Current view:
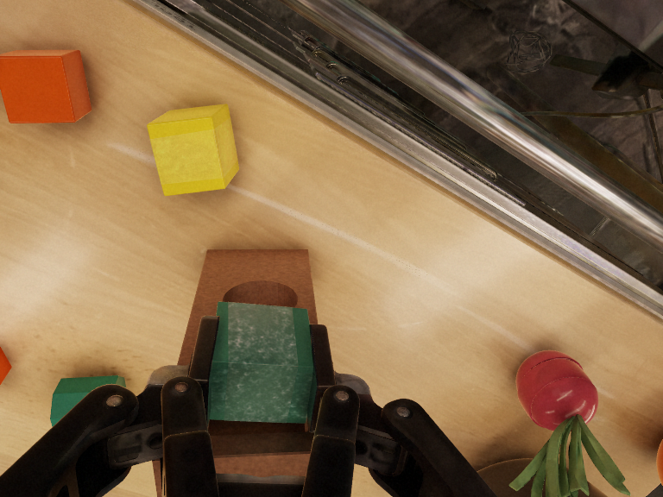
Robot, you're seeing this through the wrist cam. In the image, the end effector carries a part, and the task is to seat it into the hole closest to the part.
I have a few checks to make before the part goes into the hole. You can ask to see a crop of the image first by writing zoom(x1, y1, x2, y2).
zoom(100, 257, 340, 497)
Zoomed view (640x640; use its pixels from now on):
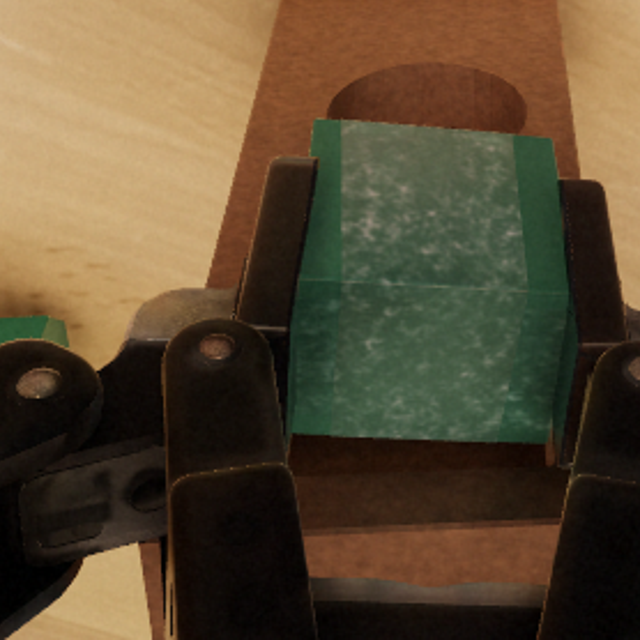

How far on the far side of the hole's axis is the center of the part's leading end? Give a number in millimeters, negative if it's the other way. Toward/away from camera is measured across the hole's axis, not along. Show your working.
Leading end at (415, 345), hole at (416, 367)
Gap along the axis ≈ 6.0 mm
Pushed straight in, it lands at (416, 377)
Its miss has a component of 9.6 px nearer to the camera
Scale that way ≈ 4.54 px/mm
Offset = 9.6 / 4.54 = 2.1 mm
Answer: -2.1

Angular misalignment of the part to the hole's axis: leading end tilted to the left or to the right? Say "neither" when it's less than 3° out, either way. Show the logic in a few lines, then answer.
Leading end at (415, 345)
20 mm back along its center line: (431, 236)
If it were straight, that would be at (412, 236)
The difference has a component of 18.8 px to the right
At about 7.05 px/mm, that's 18.8 / 7.05 = 2.7 mm
Its rear end leans asin(2.7 / 20) = 8° that way, so its leading end points to the left
Answer: left

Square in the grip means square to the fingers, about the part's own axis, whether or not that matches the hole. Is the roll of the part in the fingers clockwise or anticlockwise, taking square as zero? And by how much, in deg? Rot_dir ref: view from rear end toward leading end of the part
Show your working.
Across its leading end, its midline runs from (289, 339) to (537, 352)
Square in the fingers, that would run from (289, 336) to (537, 354)
So it's rolled about 2° anticlockwise
Answer: anticlockwise, 2°

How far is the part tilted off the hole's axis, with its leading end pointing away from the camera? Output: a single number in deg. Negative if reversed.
0

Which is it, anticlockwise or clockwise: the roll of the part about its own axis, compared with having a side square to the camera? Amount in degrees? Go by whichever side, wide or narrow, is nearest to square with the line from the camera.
anticlockwise, 6°
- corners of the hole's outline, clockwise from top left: (298, 283), (540, 276), (554, 466), (265, 477)
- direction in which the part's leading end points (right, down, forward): [-0.18, 0.90, 0.41]
